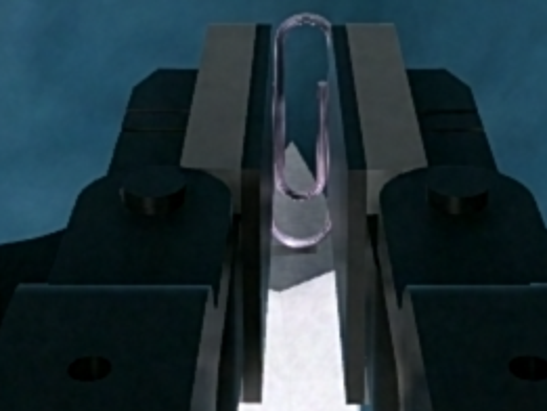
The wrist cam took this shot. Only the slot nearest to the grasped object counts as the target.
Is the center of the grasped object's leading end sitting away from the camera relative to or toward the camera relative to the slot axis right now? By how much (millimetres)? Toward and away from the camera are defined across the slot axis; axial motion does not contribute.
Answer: Toward, 5.0 mm
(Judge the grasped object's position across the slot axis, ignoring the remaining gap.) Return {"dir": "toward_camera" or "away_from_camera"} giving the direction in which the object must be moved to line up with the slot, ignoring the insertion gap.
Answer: {"dir": "away_from_camera"}
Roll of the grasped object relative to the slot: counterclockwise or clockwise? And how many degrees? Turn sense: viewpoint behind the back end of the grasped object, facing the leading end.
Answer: Counterclockwise, 3.4 degrees
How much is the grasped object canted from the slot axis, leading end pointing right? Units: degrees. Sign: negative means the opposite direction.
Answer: -5.4
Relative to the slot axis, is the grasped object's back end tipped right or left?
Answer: Right
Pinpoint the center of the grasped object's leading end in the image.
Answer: [300, 246]
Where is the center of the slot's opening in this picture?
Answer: [282, 250]
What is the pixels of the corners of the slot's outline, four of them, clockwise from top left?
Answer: [246, 247], [320, 243], [319, 253], [245, 257]
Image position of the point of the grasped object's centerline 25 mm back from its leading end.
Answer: [301, 47]
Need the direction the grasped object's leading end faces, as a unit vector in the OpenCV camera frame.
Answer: [0.00, 0.93, 0.37]
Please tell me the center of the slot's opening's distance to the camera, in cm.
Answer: 17.8 cm
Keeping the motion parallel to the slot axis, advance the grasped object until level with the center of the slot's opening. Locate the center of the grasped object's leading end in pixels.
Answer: [303, 273]
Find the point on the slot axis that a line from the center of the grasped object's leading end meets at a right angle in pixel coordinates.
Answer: [279, 223]
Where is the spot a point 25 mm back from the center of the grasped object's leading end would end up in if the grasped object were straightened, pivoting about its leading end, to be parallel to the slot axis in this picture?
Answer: [278, 47]
